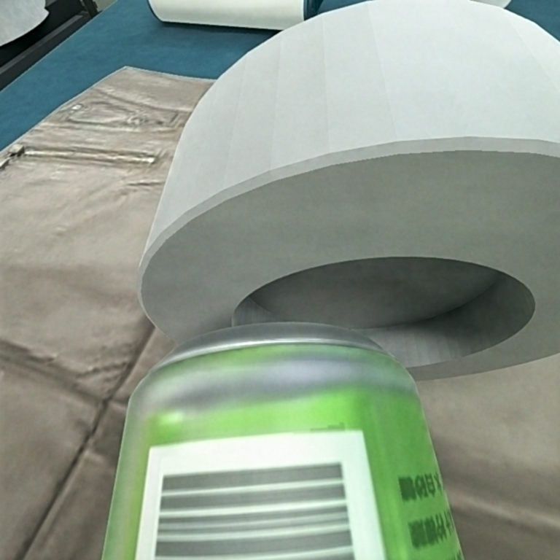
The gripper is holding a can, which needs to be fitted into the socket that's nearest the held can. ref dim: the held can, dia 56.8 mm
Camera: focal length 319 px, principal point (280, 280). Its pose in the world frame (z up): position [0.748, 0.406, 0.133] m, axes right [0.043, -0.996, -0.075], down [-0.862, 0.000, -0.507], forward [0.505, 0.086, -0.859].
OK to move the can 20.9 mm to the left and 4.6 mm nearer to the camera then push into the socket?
Not yet. That move goes the wrong way. Tilt the can's tail end 6 deg to the left, pivoting on its leading end. Shift the can 20.9 mm to the right and 4.6 mm nearer to the camera. Then guide it straight in.
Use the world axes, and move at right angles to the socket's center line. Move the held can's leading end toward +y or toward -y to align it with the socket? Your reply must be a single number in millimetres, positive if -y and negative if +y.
20.8
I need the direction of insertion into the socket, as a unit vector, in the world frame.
[1.00, 0.00, 0.00]
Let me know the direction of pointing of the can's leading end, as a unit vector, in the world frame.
[0.99, 0.11, 0.00]
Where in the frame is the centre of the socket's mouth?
(368, 334)
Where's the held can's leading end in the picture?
(272, 361)
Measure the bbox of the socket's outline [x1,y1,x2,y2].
[231, 257, 533, 370]
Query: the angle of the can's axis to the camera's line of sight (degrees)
73 deg
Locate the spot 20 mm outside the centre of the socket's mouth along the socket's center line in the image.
(378, 438)
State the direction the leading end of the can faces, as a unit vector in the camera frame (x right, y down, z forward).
[-0.06, -0.86, 0.51]
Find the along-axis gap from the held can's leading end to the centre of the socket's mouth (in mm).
4.9 mm
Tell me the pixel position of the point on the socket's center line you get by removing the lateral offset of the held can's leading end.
(370, 356)
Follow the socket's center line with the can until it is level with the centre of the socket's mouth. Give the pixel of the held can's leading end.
(274, 341)
